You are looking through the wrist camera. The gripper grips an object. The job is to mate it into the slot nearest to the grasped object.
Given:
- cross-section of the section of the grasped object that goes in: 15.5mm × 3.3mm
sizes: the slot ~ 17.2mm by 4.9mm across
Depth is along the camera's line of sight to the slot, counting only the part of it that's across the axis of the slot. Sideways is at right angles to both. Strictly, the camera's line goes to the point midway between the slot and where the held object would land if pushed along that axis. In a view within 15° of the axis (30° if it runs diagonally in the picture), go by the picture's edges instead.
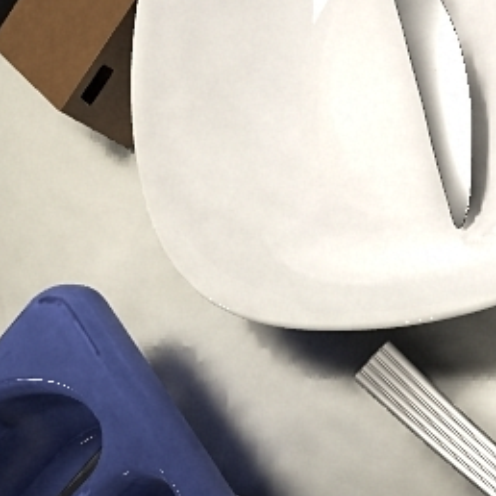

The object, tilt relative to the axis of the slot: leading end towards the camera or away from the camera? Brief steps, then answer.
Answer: If it were straight, the object would be seen about 58° from end-on
It's seen about 55° from end-on
Its back end leans 58 - 55 = 3° towards the camera, so its leading end points away from the camera
Answer: Away
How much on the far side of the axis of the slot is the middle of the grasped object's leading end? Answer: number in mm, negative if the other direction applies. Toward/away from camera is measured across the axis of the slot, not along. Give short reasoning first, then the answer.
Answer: Leading end at (370, 359), slot at (96, 85)
Gap along the axis ≈ 177.6 mm
Pushed straight in, it lands at (72, 80)
Its miss has a component of 19.7 px towards the camera
Scale that way ≈ 2.88 px/mm
Offset = 19.7 / 2.88 = 6.8 mm
Answer: -6.8
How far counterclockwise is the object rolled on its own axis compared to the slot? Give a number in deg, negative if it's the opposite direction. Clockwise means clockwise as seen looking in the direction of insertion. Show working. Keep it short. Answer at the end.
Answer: Across its leading end, its midline runs from (352, 378) to (388, 340)
Matched to the slot, that would run from (355, 379) to (386, 338)
So it's rolled about 12° clockwise
Answer: -12
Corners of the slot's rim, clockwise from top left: (103, 63), (114, 70), (90, 106), (78, 99)
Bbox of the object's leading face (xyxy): [351, 339, 390, 379]
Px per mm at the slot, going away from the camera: 2.8
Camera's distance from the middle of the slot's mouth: 34.0 cm
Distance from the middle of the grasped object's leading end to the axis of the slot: 8.4 mm
